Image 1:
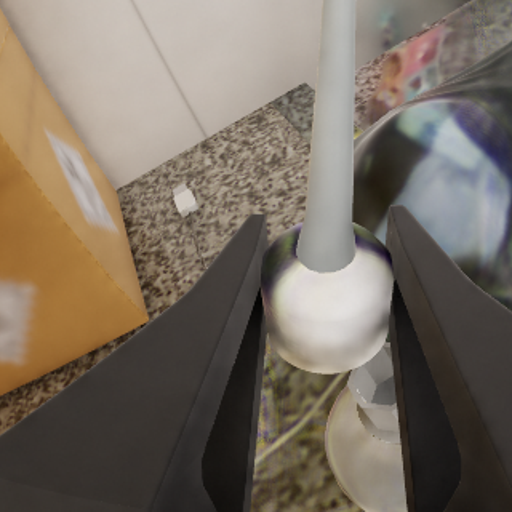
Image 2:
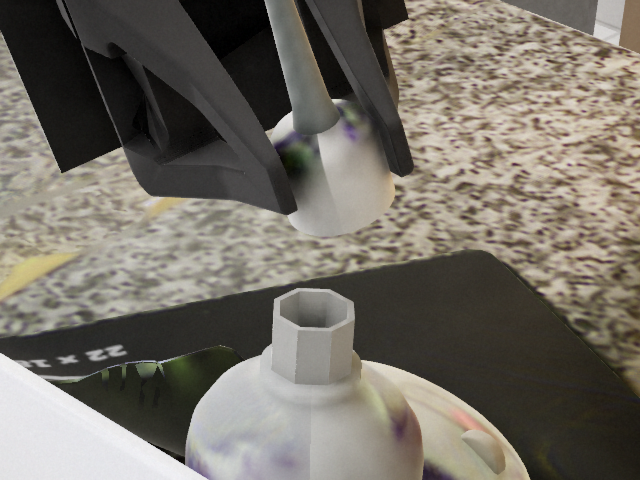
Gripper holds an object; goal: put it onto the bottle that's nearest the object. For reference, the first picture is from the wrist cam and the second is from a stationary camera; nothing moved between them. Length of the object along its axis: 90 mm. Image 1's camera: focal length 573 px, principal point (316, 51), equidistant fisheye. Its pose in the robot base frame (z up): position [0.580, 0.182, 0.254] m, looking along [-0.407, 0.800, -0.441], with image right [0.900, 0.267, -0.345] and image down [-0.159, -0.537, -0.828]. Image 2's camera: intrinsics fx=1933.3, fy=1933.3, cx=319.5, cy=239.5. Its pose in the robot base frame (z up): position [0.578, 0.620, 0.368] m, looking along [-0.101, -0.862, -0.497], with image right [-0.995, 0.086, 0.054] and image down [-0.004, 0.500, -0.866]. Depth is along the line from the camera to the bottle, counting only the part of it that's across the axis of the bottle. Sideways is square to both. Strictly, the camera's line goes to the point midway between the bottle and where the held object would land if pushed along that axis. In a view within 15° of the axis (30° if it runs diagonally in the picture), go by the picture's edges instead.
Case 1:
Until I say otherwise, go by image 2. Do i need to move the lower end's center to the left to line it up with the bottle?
Yes
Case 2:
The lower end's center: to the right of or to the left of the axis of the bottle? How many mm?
4.6 mm right
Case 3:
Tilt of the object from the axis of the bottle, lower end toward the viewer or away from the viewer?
Away
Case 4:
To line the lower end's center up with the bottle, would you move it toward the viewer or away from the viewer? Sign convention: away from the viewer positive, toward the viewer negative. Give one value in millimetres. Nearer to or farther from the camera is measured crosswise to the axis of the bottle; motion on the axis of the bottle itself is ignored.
-2.3
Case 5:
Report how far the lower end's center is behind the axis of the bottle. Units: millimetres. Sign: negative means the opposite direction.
2.3
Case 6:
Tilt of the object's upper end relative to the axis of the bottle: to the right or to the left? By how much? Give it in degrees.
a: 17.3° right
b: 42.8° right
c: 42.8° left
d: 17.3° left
d
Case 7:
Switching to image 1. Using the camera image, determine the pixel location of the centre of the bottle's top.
(386, 375)
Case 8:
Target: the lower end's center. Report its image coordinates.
(327, 322)
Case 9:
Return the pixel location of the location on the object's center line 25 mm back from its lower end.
(326, 243)
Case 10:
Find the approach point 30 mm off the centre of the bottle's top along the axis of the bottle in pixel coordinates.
(347, 310)
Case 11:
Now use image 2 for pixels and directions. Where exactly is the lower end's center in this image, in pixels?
(341, 201)
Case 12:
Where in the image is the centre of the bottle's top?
(314, 308)
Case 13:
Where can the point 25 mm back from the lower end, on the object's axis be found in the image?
(313, 111)
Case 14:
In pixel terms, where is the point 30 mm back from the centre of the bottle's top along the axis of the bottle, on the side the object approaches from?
(321, 195)
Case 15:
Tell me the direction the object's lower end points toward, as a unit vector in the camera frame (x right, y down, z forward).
[0.25, 0.78, 0.58]
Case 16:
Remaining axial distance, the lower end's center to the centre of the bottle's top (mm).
27.5 mm
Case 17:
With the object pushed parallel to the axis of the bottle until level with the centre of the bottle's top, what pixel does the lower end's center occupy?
(334, 305)
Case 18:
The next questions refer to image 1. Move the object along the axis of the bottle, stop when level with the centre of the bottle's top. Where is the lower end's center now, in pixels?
(366, 380)
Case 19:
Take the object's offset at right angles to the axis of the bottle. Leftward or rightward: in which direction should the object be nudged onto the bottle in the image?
Rightward
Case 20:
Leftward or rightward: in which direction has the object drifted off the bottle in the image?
Leftward
